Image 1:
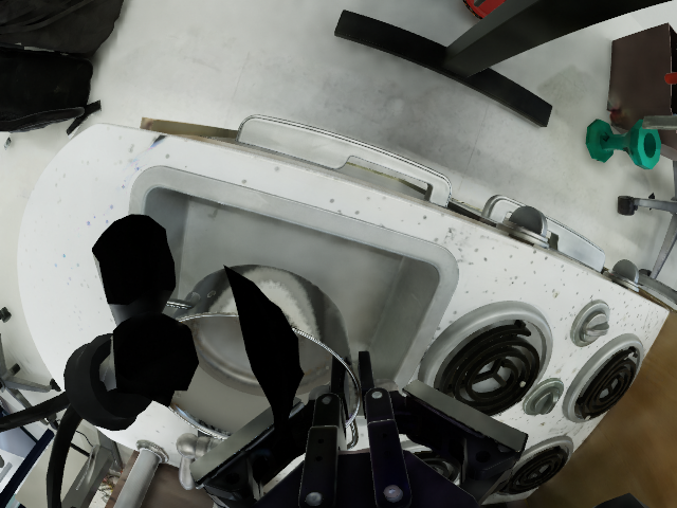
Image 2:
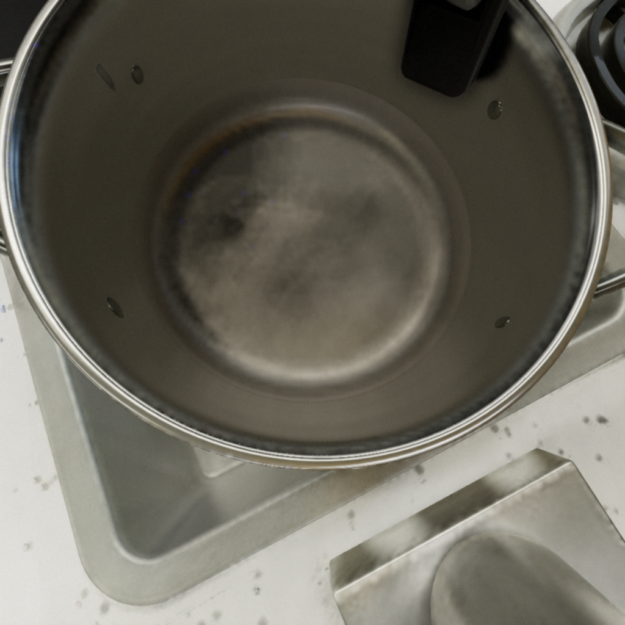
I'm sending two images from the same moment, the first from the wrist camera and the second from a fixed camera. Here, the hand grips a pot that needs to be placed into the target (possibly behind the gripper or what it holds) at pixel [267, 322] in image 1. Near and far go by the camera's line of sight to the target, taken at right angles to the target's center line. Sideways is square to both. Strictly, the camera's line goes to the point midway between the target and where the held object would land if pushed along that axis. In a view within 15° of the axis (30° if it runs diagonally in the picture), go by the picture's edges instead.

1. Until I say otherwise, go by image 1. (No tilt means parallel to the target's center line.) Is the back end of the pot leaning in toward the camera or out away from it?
away
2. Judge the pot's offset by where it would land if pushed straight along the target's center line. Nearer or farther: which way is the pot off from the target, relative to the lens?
Nearer
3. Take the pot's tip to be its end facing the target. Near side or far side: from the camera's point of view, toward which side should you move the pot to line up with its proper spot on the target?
Far side
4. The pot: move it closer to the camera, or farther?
Farther
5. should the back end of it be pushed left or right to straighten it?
left
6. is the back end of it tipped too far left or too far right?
right
